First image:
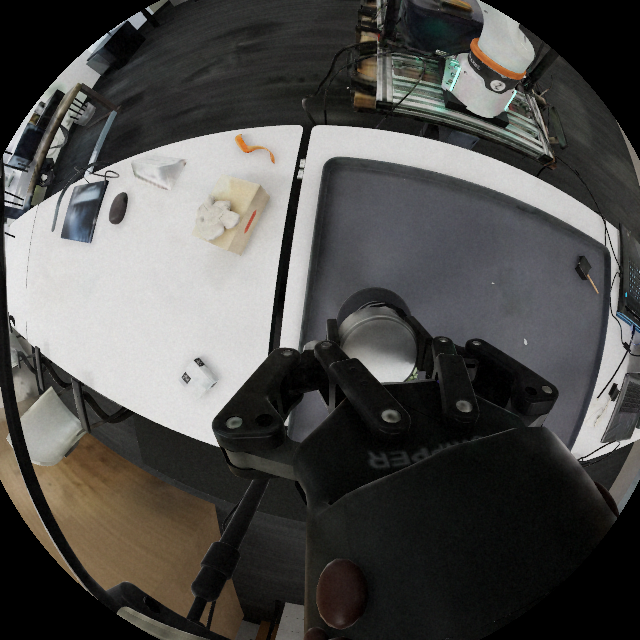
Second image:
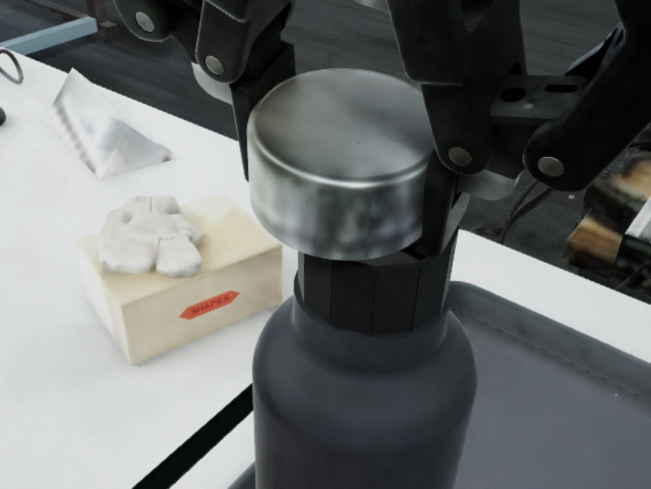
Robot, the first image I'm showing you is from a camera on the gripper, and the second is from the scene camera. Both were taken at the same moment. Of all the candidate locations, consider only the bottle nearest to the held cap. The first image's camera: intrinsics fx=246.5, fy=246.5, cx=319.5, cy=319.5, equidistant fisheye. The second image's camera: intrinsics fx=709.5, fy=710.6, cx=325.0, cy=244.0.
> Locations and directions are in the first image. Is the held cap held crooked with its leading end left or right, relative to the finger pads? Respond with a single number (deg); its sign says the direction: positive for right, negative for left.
2
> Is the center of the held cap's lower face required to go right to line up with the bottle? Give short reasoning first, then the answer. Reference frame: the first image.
Leading end at (372, 344), bottle at (383, 334)
Gap along the axis ≈ 8.8 mm
Pushed straight on, it lands at (371, 342)
Its miss has a component of 12.3 px left
Scale that way ≈ 1.42 px/mm
Offset = 12.3 / 1.42 = 8.7 mm
Final answer: yes
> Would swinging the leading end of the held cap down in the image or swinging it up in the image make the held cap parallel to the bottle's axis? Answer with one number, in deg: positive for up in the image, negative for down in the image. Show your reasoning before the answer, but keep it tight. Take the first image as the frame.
Leading end at (372, 344)
20 mm back along its center line: (378, 355)
If it were straight, that would be at (375, 350)
The difference has a component of 4.6 px down in the image
At about 1.68 px/mm, that's 4.6 / 1.68 = 2.7 mm
Its rear end leans asin(2.7 / 20) = 8° that way, so its leading end points up in the image
Final answer: -8
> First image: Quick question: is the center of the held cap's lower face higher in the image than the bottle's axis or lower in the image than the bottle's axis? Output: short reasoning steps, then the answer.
Leading end at (372, 344), bottle at (383, 334)
Gap along the axis ≈ 8.8 mm
Pushed straight on, it lands at (371, 342)
Its miss has a component of 7.3 px down in the image
Scale that way ≈ 1.43 px/mm
Offset = 7.3 / 1.43 = 5.1 mm
Final answer: lower
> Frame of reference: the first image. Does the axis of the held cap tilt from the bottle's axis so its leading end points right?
no
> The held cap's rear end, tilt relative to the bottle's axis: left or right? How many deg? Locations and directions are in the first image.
right, 5°
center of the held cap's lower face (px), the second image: (343, 193)
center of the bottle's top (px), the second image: (378, 221)
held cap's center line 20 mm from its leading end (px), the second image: (348, 132)
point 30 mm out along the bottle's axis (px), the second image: (387, 122)
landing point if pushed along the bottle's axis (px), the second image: (342, 221)
